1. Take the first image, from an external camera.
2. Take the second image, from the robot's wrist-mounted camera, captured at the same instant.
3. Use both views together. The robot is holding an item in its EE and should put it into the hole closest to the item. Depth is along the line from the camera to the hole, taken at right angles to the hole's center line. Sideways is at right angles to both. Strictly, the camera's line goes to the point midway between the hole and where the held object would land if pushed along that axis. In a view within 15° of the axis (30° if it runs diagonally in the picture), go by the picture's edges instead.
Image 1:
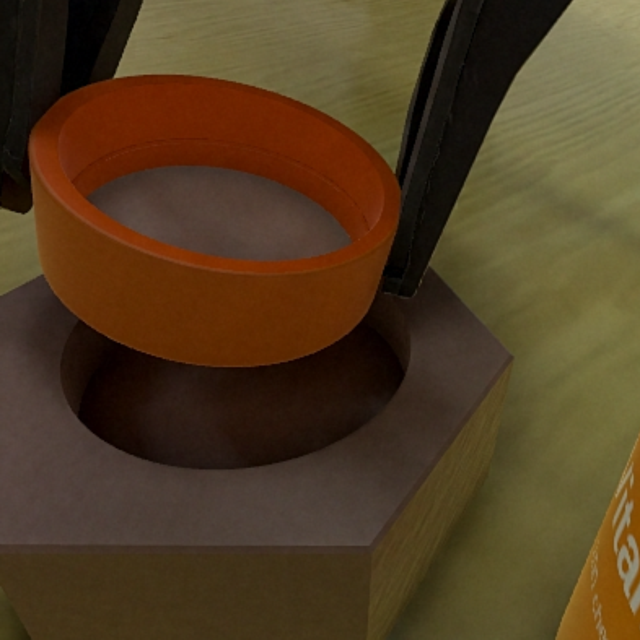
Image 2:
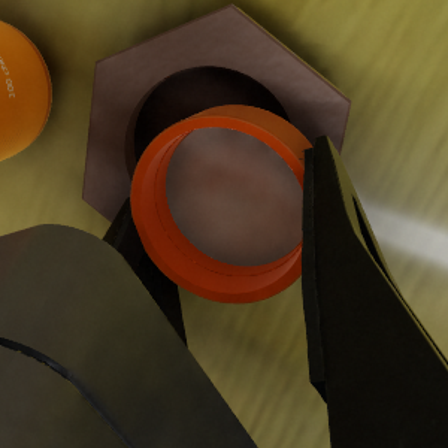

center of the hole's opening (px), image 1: (248, 339)
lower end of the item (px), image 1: (223, 257)
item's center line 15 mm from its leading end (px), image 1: (234, 182)
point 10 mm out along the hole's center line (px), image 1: (243, 290)
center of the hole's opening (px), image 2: (208, 153)
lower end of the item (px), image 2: (239, 191)
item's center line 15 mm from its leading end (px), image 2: (223, 208)
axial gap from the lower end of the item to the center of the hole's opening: 6.8 mm
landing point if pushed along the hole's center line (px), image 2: (241, 185)
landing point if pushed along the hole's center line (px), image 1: (227, 290)
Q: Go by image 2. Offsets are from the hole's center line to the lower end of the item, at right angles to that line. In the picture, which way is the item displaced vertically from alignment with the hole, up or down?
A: Down
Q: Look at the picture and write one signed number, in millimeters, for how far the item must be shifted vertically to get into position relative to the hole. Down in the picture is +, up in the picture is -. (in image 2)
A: -9.1 mm
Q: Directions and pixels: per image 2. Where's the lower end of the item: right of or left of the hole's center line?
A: right
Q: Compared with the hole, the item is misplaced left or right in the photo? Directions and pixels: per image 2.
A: Right
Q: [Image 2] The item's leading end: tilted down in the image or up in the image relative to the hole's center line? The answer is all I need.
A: up
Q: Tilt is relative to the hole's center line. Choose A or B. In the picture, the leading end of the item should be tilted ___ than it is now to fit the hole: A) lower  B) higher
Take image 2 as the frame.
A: A
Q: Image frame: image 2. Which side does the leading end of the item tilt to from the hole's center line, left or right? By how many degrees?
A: right, 11.7°
